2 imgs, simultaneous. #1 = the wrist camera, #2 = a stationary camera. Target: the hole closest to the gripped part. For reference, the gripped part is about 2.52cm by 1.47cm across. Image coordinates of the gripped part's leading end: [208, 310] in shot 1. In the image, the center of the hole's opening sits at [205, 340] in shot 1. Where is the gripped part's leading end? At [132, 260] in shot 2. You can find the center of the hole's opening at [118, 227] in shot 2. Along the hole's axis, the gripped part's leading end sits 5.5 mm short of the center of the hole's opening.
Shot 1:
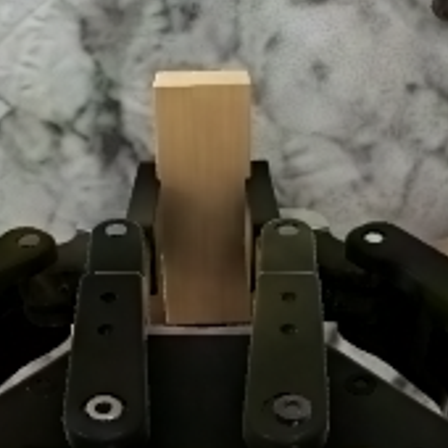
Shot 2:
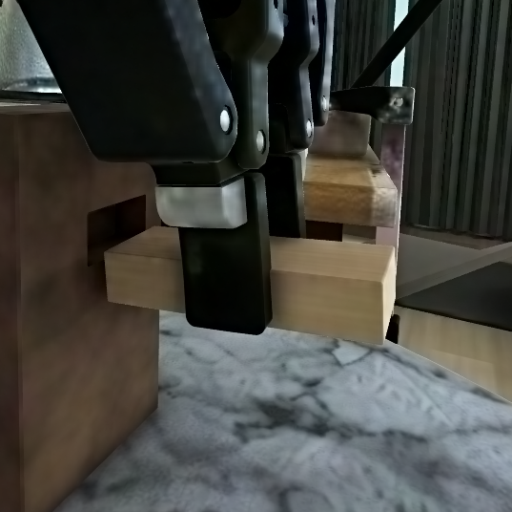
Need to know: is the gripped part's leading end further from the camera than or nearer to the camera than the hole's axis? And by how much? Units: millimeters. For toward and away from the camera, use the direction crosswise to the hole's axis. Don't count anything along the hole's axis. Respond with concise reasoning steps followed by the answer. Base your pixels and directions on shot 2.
Shot 2: leading end at [132, 260], hole at [118, 227]
Shot 1: leading end at [208, 310], hole at [205, 340]
Let g be the gap along the axis, d the offset away from shot 2's camera, and s the offset downward in shot 2
s ≈ 8.5 mm
In shot 2 it looks 6.3 mm out along the axis: 0.79 g + 0.62 d - 0.02 s = 6.3
In shot 1 it looks 0.3 mm across the axis (right is positive): -0.91 d + 0.41 s = 0.3
Solving: g = 5.4 mm, d = 3.5 mm
Answer: further, 3.5 mm
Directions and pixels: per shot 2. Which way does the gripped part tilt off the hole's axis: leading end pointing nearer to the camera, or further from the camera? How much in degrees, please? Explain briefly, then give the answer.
Leading end at [132, 260]
50 mm back along its center line: [290, 279]
If it were straight, that would be at [286, 298]
The difference has a component of 0.9 px further from the camera
At about 1.2 px/mm, that's 0.9 / 1.2 = 0.8 mm
Its tail end leans asin(0.8 / 50) = 1° that way, so its leading end points nearer to the camera
Answer: nearer, 1 deg
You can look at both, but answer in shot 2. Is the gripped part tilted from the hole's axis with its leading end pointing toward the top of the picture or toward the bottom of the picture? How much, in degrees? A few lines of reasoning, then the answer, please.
Leading end at [132, 260]
50 mm back along its center line: [290, 279]
If it were straight, that would be at [286, 298]
The difference has a component of 18.8 px toward the top of the picture
At about 4.01 px/mm, that's 18.8 / 4.01 = 4.7 mm
Its tail end leans asin(4.7 / 50) = 5° that way, so its leading end points toward the bottom of the picture
Answer: down, 5 deg
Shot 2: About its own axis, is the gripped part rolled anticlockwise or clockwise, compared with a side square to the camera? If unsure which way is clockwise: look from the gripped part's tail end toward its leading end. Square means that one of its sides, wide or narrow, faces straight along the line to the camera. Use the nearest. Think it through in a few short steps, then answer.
Across its leading end, its midline runs from [130, 237] to [133, 284]
Square to the camera, that would run from [136, 236] to [127, 286]
So it's rolled about 24° anticlockwise
Answer: anticlockwise
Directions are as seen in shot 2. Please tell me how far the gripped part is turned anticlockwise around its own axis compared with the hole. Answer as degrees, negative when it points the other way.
1
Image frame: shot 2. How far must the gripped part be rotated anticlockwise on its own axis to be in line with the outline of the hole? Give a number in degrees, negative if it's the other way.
-1
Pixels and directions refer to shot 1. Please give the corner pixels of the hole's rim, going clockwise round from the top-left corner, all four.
[164, 325], [248, 327], [250, 356], [160, 353]
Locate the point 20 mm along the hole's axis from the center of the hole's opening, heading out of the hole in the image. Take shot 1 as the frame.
[207, 285]
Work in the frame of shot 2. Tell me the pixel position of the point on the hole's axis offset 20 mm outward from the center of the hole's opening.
[173, 239]
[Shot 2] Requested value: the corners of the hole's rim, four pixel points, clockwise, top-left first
[87, 212], [145, 194], [145, 240], [87, 267]
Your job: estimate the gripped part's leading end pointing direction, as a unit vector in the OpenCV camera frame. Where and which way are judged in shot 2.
[-0.92, 0.00, 0.38]
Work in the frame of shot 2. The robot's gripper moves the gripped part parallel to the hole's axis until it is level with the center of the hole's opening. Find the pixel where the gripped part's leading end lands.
[117, 257]
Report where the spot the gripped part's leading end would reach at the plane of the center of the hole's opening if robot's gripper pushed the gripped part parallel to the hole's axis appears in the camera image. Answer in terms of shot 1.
[207, 324]
